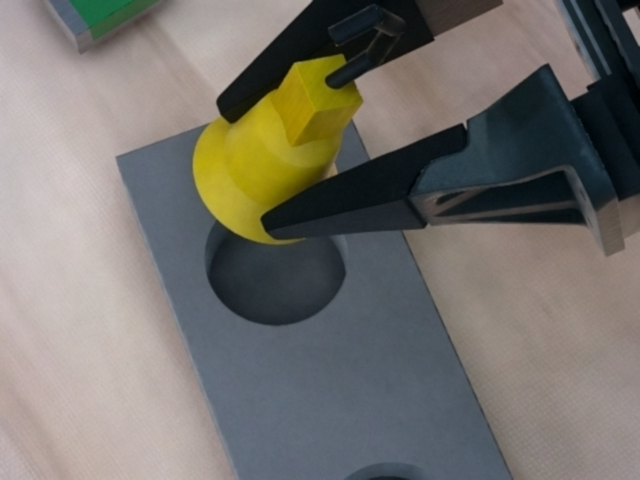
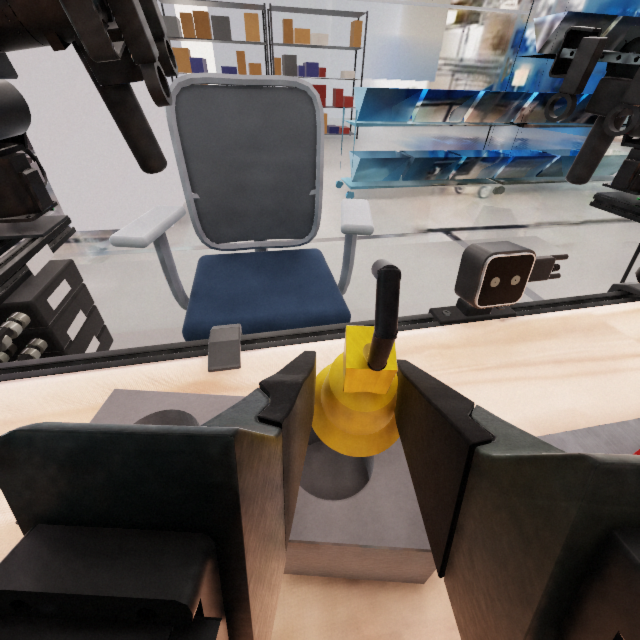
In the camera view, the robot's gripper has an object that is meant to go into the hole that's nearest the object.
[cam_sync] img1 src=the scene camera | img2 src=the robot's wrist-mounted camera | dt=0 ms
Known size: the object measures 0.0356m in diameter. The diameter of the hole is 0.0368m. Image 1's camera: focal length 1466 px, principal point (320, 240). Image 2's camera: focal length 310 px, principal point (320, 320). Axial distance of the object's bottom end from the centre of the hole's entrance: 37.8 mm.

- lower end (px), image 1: (266, 174)
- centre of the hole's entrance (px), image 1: (276, 256)
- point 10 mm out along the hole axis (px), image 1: (275, 243)
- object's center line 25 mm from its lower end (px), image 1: (301, 123)
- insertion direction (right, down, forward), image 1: [-0.01, 0.33, 0.94]
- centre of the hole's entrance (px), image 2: (331, 455)
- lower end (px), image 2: (356, 403)
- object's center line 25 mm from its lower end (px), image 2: (363, 375)
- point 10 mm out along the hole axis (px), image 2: (332, 442)
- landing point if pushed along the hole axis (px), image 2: (348, 458)
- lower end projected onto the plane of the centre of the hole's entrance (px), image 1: (270, 230)

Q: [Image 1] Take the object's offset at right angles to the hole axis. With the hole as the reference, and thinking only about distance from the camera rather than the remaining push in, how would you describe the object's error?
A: Further from the camera than the target

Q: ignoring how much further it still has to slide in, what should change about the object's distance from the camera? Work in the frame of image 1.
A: make it closer

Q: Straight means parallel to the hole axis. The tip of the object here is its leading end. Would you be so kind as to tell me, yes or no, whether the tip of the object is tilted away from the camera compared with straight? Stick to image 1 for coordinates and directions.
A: No

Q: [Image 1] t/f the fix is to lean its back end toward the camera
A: true
